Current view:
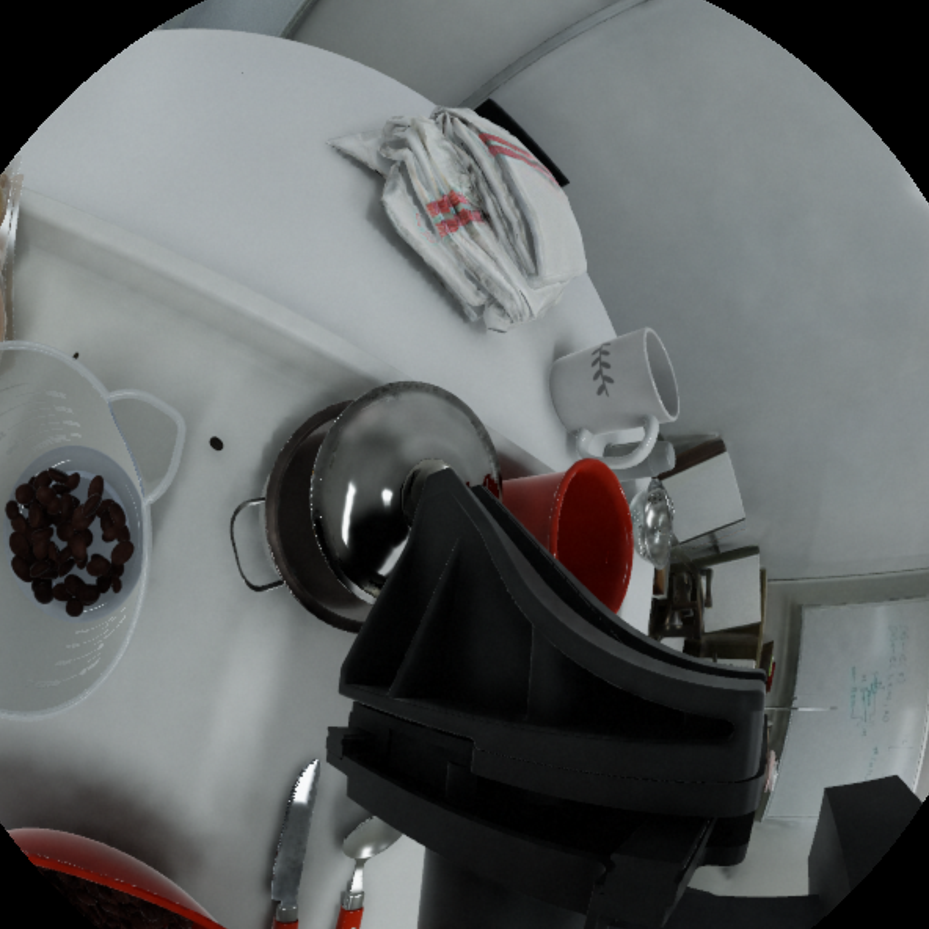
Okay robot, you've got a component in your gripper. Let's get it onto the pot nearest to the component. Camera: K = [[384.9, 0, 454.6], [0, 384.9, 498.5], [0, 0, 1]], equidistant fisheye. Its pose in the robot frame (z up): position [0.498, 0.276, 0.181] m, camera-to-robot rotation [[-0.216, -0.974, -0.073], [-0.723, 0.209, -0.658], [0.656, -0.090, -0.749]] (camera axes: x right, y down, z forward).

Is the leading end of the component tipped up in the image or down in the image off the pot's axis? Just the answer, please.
up

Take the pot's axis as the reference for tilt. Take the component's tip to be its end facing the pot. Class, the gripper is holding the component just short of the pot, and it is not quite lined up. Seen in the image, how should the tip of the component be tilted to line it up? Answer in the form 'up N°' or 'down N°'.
down 7°

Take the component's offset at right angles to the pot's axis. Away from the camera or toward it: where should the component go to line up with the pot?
Toward it

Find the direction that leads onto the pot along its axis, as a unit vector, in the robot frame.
[0.00, 0.00, -1.00]

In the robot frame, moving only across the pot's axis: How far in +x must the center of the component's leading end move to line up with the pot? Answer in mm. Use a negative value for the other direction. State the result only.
-4

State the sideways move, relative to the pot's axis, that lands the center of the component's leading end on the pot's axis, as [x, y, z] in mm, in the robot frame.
[-3.9, 10.3, 0.0]
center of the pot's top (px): (383,515)
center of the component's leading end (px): (421,497)
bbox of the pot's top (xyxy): [264, 398, 471, 634]
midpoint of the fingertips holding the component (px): (455,479)
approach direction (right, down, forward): [-0.66, 0.09, 0.75]
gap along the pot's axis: 15 mm
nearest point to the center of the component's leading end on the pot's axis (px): (403,513)
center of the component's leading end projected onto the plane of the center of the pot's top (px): (401,500)
